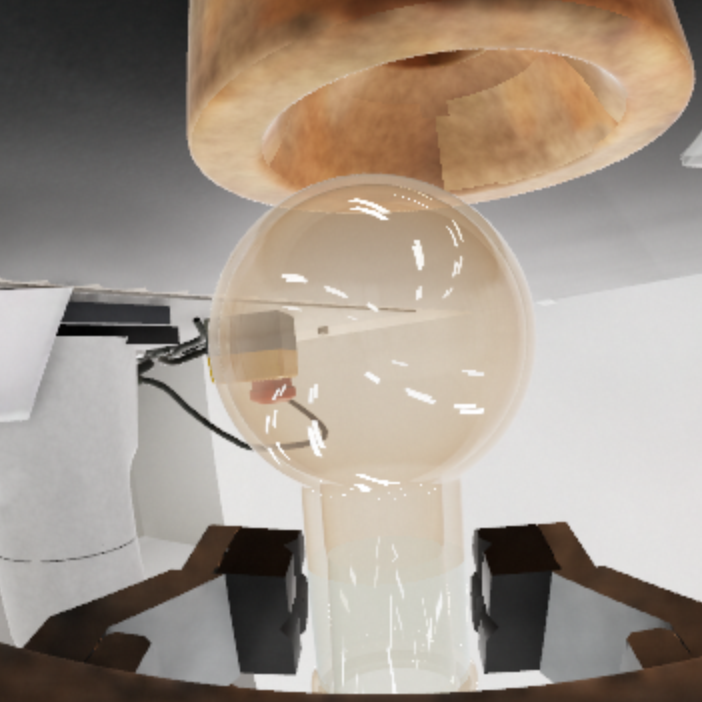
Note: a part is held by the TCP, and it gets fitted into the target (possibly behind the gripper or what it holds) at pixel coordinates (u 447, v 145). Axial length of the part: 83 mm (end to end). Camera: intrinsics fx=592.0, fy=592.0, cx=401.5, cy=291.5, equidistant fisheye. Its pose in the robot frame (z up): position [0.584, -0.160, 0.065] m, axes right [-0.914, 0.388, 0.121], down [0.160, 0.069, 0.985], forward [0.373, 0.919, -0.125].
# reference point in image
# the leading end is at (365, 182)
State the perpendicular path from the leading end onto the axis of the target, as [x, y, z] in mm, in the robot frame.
[-13.3, 2.7, 0.0]
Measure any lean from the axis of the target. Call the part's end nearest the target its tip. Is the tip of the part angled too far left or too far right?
Too far right
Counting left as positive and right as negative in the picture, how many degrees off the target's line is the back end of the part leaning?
4°
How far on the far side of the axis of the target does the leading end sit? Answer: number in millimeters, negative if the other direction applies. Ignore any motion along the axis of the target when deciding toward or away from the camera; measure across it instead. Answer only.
+2.1
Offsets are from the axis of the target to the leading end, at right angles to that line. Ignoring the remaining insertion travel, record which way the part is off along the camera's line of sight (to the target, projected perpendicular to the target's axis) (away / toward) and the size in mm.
Away, 2.1 mm
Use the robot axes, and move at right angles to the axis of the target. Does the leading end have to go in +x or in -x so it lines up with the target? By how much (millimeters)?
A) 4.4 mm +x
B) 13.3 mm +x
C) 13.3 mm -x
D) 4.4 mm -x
C
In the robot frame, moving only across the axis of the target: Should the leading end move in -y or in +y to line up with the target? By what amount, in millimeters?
+y, 2.7 mm
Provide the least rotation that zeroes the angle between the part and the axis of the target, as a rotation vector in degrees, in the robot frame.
[-2, -3, 0]
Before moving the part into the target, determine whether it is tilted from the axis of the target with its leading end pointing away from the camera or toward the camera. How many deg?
away, 1°
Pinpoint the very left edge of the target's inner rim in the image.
(266, 171)
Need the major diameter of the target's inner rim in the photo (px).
370 px
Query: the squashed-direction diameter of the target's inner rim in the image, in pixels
139 px
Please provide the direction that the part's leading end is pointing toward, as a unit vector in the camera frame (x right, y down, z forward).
[-0.05, -0.99, 0.14]
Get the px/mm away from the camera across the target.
2.3
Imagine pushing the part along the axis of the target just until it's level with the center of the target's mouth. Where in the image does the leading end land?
(363, 161)
